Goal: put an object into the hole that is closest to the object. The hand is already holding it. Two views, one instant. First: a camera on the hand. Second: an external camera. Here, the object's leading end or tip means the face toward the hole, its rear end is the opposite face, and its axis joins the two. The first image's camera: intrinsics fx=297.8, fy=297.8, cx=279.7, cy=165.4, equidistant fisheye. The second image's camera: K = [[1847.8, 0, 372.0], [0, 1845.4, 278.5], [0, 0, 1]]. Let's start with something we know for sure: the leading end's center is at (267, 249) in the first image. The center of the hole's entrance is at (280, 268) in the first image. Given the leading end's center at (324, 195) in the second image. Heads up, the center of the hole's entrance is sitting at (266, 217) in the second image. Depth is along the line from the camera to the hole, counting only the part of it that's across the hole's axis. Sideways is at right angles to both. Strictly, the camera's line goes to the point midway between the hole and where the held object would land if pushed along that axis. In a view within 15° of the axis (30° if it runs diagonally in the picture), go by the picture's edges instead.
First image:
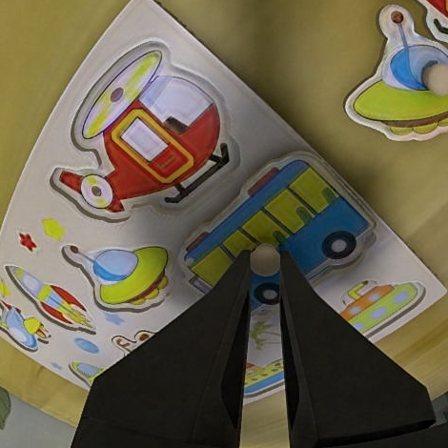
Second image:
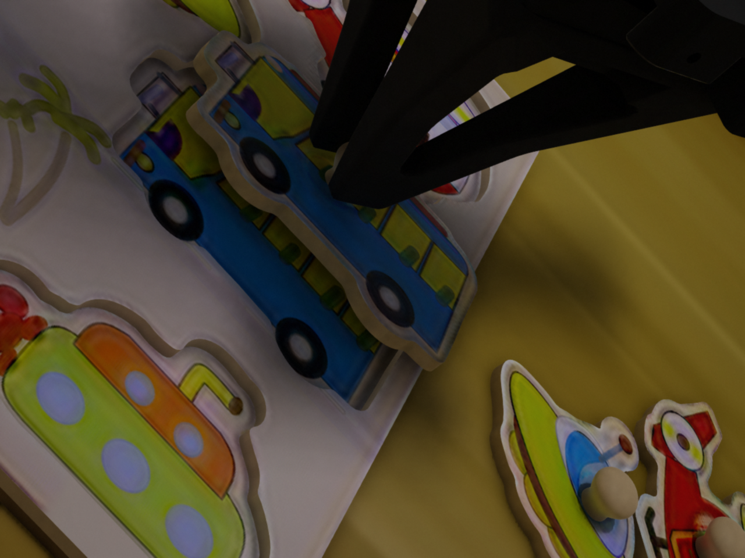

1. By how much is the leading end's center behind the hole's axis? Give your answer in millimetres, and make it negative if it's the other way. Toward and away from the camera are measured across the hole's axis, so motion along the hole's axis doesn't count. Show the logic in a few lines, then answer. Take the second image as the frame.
The second image: leading end at (324, 195), hole at (266, 217)
The first image: leading end at (267, 249), hole at (280, 268)
Let g be the gap along the axis, d the offset away from the second image's camera, and s the offset downward in the second image
s ≈ 3.6 mm
In the second image it looks 12.5 mm out along the axis: 0.81 g + 0.59 d = 12.5
In the first image it looks -8.2 mm out along the axis: 0.69 g - 0.64 d - 0.35 s = -8.2
Solving: g = 4.2 mm, d = 15.4 mm
Answer: 15.4

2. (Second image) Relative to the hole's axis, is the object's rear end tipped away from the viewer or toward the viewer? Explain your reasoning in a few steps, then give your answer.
If it were straight, the object would be seen about 56° from end-on
It's seen about 62° from end-on
Its rear end leans 62 - 56 = 6° away from the viewer, so its leading end points toward the viewer
Answer: away

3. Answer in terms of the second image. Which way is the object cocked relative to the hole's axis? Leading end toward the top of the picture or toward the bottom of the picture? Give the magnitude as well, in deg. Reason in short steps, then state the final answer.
Leading end at (324, 195)
10 mm back along its center line: (358, 167)
If it were straight, that would be at (356, 170)
The difference has a component of 1.8 px toward the top of the picture
At about 4.87 px/mm, that's 1.8 / 4.87 = 0.4 mm
Its rear end leans asin(0.4 / 10) = 2° that way, so its leading end points toward the bottom of the picture
Answer: down, 2°
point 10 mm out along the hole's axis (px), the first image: (283, 284)
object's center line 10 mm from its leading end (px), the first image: (266, 264)
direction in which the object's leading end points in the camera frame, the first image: [-0.01, -0.33, 0.94]
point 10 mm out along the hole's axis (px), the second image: (298, 193)
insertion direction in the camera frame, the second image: [-0.67, 0.48, 0.56]
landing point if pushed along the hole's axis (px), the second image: (311, 205)
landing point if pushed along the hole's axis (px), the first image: (266, 242)
